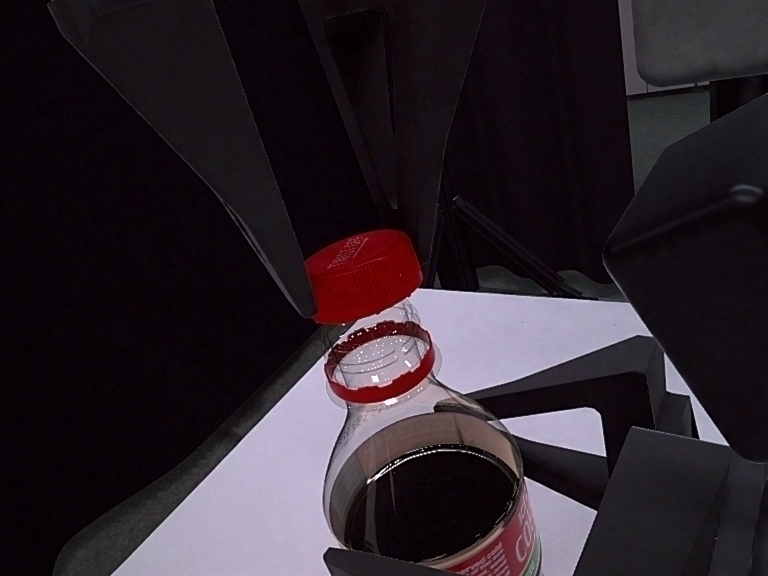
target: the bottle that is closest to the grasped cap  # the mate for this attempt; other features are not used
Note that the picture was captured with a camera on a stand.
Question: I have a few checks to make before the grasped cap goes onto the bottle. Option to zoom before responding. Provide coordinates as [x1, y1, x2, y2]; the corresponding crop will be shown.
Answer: [260, 200, 460, 400]
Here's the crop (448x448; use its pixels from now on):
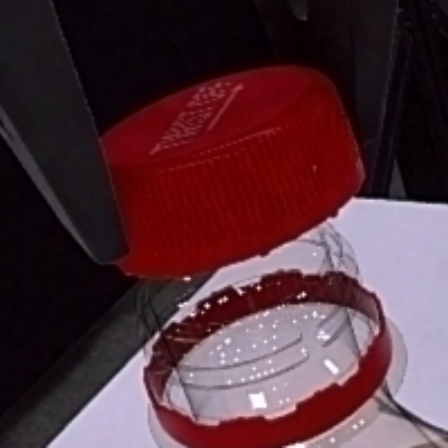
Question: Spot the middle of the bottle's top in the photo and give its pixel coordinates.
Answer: [235, 265]
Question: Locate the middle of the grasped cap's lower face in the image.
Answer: [239, 214]
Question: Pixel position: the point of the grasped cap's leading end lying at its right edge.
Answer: [362, 168]
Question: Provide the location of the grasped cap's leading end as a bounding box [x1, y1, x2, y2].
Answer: [115, 155, 364, 281]
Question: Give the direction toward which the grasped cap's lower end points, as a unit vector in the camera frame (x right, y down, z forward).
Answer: [0.32, 0.88, 0.34]
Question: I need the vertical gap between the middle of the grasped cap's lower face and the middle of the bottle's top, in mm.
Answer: 7.0 mm
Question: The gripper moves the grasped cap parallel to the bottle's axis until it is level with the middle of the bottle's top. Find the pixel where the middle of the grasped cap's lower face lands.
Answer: [256, 265]
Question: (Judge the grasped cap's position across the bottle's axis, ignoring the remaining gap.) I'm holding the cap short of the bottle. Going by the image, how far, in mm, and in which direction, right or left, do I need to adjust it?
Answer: 2.4 mm, left
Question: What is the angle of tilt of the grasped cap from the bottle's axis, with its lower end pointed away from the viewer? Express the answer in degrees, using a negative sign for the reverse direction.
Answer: -7
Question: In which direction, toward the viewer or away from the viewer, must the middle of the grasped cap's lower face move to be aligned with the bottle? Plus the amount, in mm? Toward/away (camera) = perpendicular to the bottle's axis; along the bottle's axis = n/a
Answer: away, 1.7 mm
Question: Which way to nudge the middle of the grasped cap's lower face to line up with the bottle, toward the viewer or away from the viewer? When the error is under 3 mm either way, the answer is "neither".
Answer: neither
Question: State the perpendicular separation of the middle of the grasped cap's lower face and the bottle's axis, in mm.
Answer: 2.9 mm
